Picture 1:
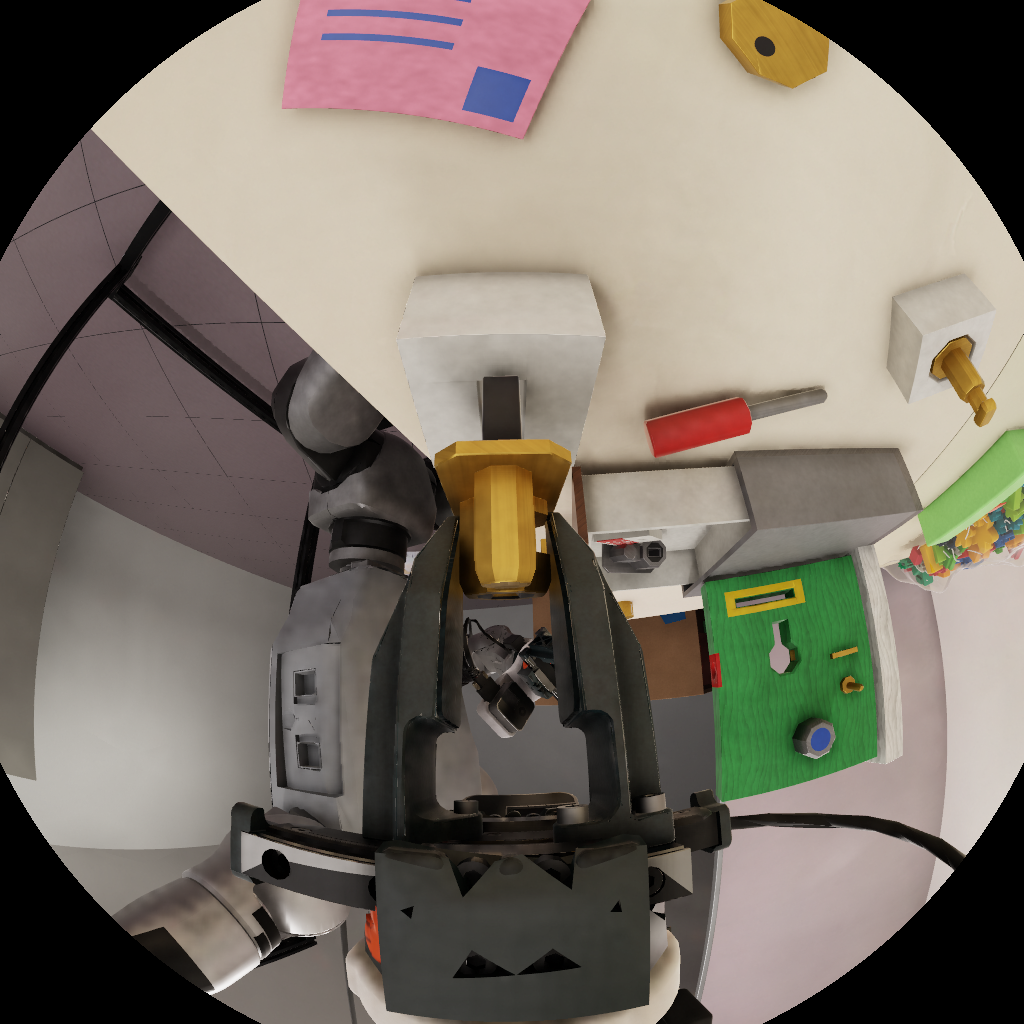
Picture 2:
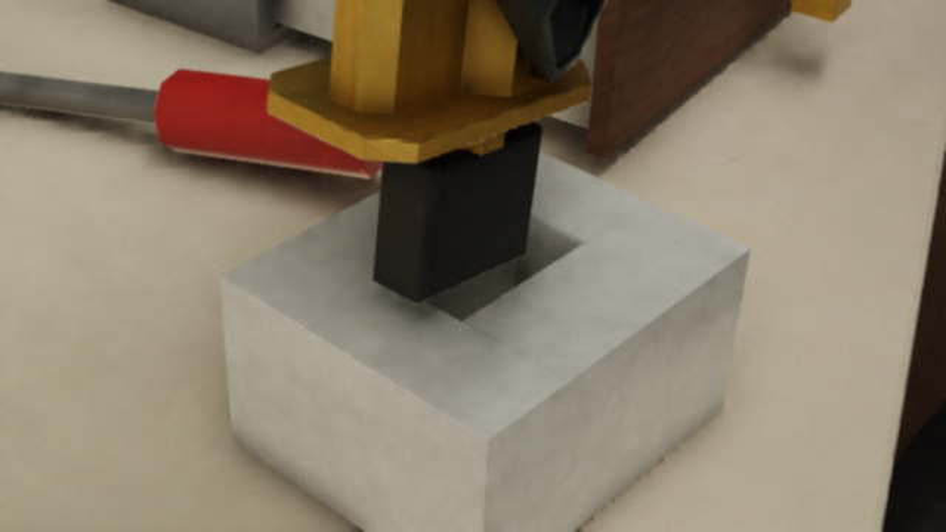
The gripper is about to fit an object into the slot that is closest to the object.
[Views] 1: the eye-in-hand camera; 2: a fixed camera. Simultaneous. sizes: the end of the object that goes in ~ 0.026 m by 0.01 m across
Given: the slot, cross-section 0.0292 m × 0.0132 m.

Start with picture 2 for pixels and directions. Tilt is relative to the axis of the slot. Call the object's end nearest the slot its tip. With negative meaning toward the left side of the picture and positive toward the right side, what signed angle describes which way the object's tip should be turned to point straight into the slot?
+4°
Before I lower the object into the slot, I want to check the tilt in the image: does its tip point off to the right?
No
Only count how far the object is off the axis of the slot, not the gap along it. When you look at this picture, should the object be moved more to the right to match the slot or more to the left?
right
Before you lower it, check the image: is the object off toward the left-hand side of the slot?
Yes
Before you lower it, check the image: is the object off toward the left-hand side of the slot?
Yes
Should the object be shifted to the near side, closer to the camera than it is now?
No
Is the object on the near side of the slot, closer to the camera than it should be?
Yes
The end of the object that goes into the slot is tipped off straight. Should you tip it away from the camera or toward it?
away
